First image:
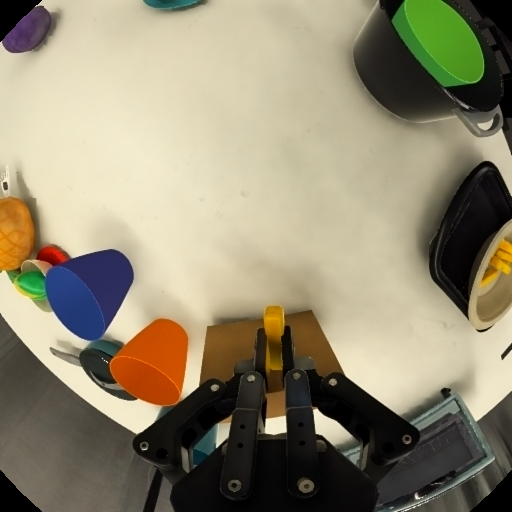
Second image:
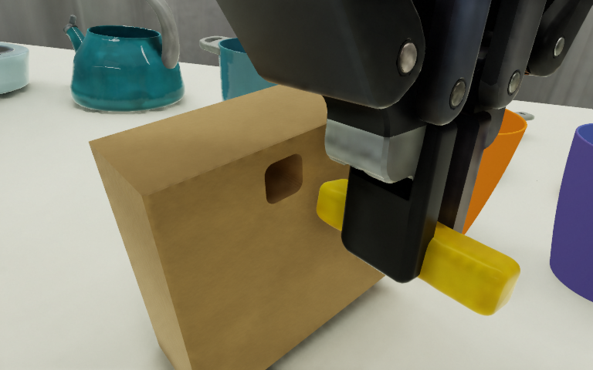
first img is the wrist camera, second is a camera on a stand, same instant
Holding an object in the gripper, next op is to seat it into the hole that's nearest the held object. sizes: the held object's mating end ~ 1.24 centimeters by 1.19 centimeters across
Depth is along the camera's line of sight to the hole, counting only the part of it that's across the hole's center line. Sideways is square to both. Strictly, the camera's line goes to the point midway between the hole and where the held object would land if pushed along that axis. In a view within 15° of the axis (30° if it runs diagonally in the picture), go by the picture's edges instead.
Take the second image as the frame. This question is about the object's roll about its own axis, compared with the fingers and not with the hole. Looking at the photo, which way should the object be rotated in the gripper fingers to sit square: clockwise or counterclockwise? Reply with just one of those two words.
counterclockwise

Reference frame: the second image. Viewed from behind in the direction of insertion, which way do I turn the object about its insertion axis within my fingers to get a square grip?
Anticlockwise

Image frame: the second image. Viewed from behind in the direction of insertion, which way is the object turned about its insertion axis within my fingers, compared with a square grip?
Clockwise

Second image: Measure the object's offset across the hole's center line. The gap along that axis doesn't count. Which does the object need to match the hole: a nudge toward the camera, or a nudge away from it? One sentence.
It needs a nudge toward the camera.

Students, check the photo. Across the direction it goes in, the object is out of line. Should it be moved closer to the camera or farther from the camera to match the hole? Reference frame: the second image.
Closer

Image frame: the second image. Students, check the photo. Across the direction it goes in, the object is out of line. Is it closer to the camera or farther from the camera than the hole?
Farther

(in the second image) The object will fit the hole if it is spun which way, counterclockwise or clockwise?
counterclockwise

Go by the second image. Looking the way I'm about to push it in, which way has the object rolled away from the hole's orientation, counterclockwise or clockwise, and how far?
Clockwise, 14°.

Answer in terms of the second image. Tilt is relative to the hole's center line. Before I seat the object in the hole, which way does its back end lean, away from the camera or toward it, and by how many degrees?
Toward the camera, by 2 degrees.

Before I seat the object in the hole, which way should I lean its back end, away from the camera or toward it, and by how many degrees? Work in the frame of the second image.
Away from the camera, by 2 degrees.
